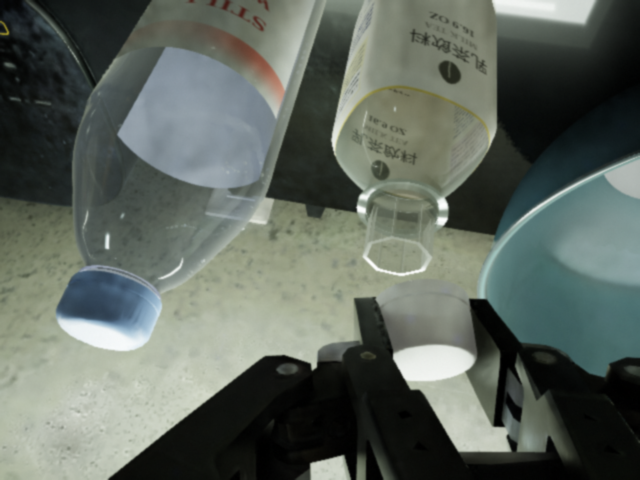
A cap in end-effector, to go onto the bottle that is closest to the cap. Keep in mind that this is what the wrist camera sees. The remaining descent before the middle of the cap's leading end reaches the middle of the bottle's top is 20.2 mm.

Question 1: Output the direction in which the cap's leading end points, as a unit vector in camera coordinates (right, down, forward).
[0.01, -0.80, 0.60]
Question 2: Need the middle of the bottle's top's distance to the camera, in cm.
18.4 cm
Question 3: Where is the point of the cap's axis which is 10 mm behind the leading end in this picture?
(424, 332)
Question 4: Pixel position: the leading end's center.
(420, 303)
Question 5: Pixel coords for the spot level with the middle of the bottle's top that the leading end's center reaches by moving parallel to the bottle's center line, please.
(424, 250)
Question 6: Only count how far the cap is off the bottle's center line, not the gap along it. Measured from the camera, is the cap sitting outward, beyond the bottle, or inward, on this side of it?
Inward
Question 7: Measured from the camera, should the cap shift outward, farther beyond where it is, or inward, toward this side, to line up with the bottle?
Outward
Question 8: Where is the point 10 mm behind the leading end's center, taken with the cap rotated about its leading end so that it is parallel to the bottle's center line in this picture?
(418, 332)
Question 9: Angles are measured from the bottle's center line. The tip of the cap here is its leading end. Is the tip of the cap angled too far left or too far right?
Too far left
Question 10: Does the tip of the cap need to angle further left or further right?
Further right
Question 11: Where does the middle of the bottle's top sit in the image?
(396, 257)
